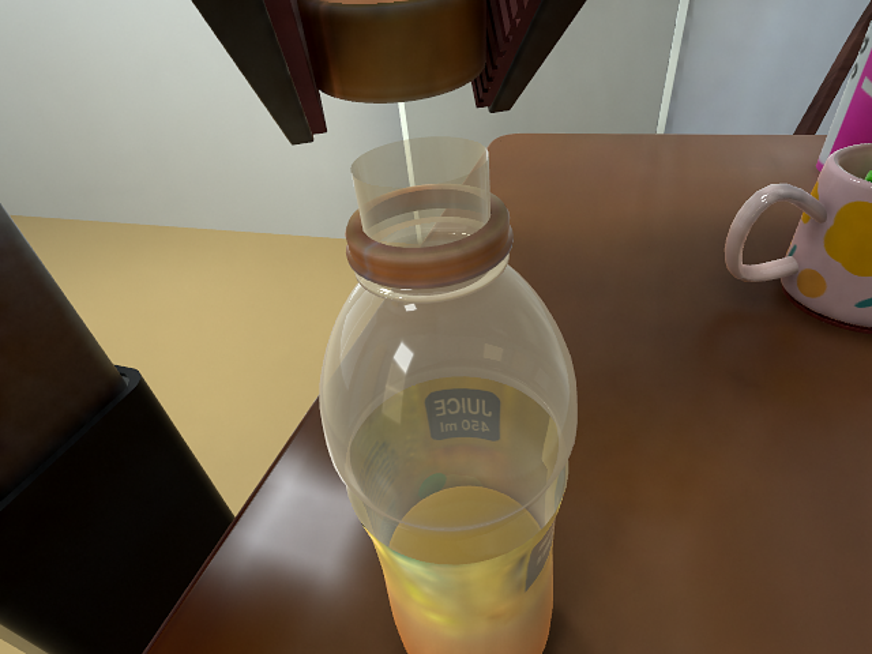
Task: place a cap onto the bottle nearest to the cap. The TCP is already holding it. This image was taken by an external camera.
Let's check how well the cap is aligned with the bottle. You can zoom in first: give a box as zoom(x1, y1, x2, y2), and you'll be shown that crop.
zoom(220, 0, 690, 470)
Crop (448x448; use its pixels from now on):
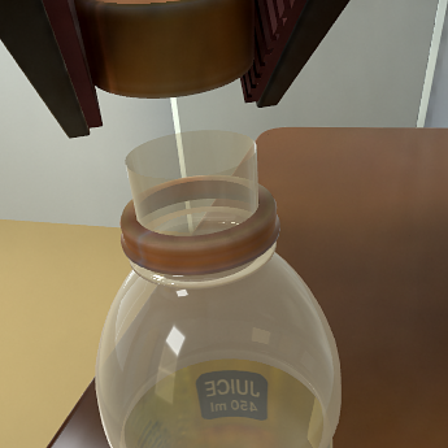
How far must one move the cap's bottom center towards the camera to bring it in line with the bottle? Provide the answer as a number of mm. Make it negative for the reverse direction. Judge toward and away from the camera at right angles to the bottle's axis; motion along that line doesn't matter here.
9.9
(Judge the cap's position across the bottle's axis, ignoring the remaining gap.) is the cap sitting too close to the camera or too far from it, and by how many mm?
too far from the camera, 9.9 mm
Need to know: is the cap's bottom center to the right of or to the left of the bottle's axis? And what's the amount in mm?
1.9 mm left
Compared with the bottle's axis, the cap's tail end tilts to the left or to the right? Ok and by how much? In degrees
1.3° right
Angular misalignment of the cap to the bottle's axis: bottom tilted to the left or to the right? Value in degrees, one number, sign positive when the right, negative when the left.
-1.3
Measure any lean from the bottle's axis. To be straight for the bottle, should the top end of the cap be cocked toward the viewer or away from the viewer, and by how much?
Away from the viewer, 9.5°
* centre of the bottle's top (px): (197, 205)
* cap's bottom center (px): (170, 62)
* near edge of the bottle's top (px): (202, 244)
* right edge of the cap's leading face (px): (252, 54)
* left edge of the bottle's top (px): (119, 214)
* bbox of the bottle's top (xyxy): [119, 173, 275, 245]
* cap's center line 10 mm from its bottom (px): (163, 3)
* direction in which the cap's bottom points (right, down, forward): [0.06, 0.67, 0.74]
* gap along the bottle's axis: 25.6 mm
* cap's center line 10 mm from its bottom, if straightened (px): (162, 1)
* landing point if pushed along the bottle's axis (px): (186, 187)
